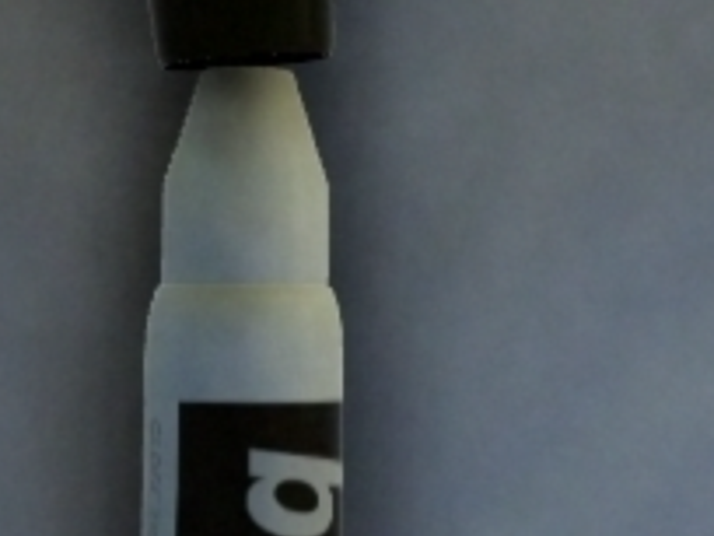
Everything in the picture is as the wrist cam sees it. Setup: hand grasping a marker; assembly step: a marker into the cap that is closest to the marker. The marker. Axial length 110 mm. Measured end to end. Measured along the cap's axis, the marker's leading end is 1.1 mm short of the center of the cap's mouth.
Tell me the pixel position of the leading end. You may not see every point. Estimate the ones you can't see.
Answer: (247, 72)
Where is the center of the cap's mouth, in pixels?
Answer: (246, 59)
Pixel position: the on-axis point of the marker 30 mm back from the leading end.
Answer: (243, 416)
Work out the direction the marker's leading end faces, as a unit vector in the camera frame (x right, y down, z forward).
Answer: [0.01, -1.00, 0.04]
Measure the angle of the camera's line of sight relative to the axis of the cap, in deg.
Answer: 85°
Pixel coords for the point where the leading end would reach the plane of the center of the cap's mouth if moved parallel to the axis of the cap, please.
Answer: (246, 60)
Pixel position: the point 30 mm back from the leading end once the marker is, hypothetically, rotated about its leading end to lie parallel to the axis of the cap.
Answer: (275, 413)
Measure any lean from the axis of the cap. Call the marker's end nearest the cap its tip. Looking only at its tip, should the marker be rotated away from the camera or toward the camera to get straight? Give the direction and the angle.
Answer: Toward the camera, 4°
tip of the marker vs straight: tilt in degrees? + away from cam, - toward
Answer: +4°
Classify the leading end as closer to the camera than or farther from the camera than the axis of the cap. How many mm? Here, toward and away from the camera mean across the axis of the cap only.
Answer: Unclear from this view: somewhere between 7.0 mm closer and 9.0 mm farther. I'd look again from closer, or from another side.
